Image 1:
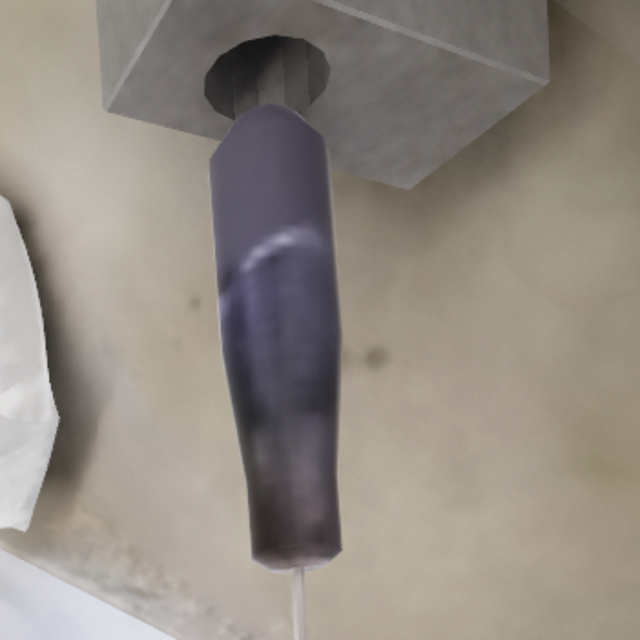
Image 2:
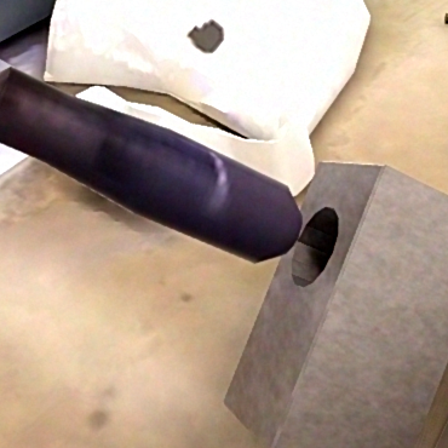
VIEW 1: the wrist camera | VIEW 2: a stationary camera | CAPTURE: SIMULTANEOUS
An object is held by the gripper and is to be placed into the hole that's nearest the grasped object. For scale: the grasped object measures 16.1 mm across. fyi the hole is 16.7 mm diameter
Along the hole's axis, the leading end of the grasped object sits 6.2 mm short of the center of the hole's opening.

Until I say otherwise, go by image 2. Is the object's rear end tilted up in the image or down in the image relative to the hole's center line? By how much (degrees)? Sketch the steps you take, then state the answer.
Leading end at x=287, y=232
50 mm back along its center line: x=31, y=116
If it were straight, that would be at x=27, y=123
The difference has a component of 7.7 px up in the image
At about 6.2 px/mm, that's 7.7 / 6.2 = 1.2 mm
Its rear end leans asin(1.2 / 50) = 1° that way, so its leading end points down in the image
Answer: Up, 1 degree

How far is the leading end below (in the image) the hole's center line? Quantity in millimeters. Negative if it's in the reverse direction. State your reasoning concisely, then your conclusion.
Leading end at x=287, y=232, hole at x=314, y=246
Gap along the axis ≈ 6.2 mm
Pushed straight in, it lands at x=315, y=244
Its miss has a component of 2.7 px up in the image
Scale that way ≈ 5.21 px/mm
Offset = 2.7 / 5.21 = 0.5 mm
Answer: -0.5

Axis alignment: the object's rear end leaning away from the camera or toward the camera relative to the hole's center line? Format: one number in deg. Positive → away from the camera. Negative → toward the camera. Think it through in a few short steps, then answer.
If it were straight, the object would be seen about 67° from end-on
It's seen about 64° from end-on
Its rear end leans 67 - 64 = 3° toward the camera, so its leading end points away from the camera
Answer: -3
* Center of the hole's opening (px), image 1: x=266, y=82
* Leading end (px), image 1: x=265, y=130
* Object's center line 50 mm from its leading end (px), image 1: x=292, y=510
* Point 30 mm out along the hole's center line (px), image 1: x=279, y=316
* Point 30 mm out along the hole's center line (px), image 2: x=172, y=187
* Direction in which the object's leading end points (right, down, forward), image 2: [0.81, 0.37, 0.44]
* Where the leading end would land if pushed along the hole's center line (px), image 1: x=263, y=81
